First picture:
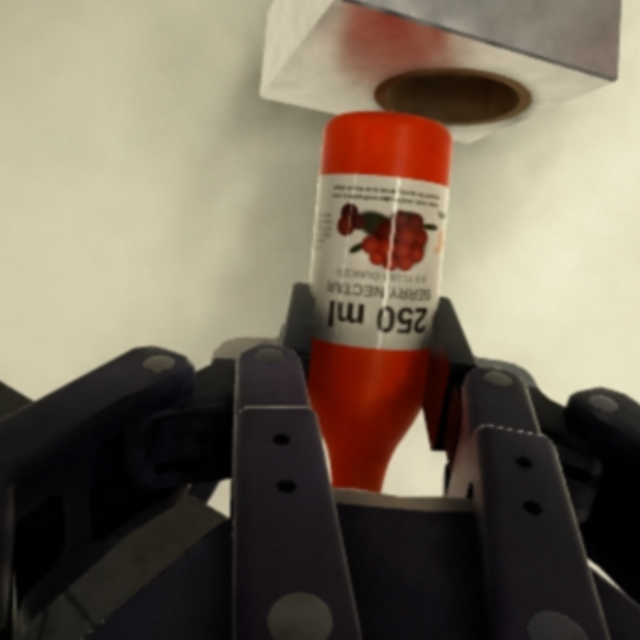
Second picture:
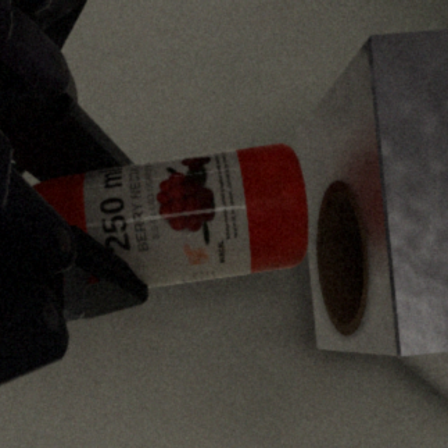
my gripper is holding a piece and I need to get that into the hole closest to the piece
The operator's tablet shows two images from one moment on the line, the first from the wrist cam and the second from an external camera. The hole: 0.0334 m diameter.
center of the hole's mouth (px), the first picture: (451, 100)
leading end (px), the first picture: (388, 123)
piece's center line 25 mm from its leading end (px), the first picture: (380, 225)
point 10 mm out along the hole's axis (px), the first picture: (448, 139)
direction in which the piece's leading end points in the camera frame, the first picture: [0.09, -1.00, -0.03]
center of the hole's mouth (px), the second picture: (339, 259)
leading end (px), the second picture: (298, 204)
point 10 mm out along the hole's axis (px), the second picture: (300, 262)
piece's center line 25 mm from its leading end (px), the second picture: (202, 218)
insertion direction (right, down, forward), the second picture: [0.99, -0.10, 0.04]
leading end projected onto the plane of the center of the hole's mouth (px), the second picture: (330, 201)
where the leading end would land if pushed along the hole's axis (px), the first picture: (391, 90)
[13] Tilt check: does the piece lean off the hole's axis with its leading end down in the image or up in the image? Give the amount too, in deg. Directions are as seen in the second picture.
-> 3° up
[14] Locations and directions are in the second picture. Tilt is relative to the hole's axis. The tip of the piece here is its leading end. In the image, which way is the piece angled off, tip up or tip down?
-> Tip up
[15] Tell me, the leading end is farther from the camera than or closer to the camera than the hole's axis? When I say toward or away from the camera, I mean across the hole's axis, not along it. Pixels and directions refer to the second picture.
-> farther
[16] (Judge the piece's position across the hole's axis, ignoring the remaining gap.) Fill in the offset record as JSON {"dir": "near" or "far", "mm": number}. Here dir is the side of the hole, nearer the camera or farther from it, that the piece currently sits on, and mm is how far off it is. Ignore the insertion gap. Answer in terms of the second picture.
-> {"dir": "far", "mm": 5.1}
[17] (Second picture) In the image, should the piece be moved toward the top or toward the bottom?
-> Bottom
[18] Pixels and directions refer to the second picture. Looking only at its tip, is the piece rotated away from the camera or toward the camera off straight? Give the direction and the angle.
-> Toward the camera, 5°
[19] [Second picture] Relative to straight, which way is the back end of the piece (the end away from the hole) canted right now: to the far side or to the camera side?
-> Far side
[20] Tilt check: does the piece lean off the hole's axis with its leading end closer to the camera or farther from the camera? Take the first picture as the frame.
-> closer
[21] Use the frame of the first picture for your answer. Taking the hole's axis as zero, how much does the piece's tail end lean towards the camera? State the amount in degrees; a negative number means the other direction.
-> -6
